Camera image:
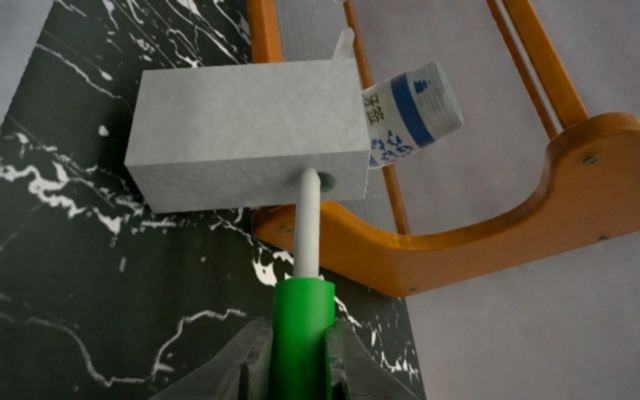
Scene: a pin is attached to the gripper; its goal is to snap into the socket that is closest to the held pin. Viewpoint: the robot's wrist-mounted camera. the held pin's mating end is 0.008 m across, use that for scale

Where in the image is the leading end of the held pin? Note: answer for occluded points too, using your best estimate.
(309, 170)

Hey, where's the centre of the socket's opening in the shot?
(316, 182)

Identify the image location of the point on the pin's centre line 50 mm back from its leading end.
(304, 311)

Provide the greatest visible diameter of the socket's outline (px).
35 px

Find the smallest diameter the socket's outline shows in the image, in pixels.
20 px

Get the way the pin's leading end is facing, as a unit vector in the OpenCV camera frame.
[0.02, -0.88, 0.48]

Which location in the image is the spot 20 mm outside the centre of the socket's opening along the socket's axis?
(320, 229)

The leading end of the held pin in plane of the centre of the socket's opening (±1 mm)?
Yes

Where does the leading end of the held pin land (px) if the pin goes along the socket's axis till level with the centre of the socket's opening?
(309, 169)

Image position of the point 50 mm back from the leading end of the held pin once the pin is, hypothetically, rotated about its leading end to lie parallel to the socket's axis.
(319, 306)

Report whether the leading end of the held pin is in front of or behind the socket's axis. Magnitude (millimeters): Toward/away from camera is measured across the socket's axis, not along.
In front, 8.5 mm

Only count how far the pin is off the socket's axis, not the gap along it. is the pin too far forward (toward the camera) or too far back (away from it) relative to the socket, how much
too far forward, 8.5 mm

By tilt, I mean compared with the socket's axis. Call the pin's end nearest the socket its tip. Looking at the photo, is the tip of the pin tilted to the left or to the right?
To the right.

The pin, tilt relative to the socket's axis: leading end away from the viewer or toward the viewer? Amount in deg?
Toward, 5°
